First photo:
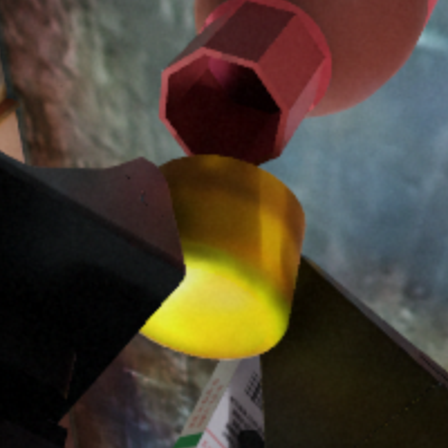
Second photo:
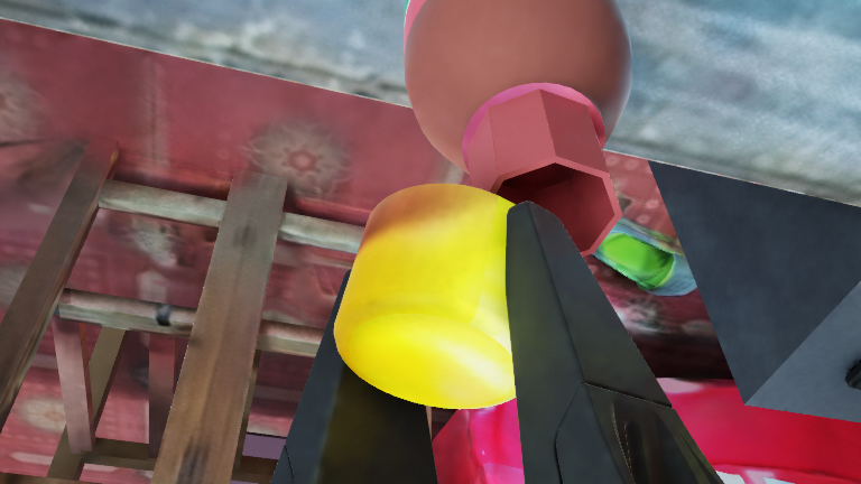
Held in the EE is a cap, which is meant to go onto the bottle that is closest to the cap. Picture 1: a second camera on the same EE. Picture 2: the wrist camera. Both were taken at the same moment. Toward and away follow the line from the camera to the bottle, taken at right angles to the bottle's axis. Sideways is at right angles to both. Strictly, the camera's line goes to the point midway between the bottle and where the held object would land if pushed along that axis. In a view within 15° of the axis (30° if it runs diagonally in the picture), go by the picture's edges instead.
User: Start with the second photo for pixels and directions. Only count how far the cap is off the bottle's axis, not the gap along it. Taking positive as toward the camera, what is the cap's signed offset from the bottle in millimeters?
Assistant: +3.9 mm
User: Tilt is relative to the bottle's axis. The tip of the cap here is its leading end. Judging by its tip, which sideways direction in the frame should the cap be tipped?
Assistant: Left
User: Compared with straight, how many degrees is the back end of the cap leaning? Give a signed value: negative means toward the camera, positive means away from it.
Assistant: +6°
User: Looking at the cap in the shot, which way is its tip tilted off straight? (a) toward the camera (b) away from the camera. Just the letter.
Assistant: a
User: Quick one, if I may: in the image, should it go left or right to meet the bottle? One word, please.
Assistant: right
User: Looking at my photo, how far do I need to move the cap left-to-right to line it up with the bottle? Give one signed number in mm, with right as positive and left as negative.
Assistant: +17.5 mm
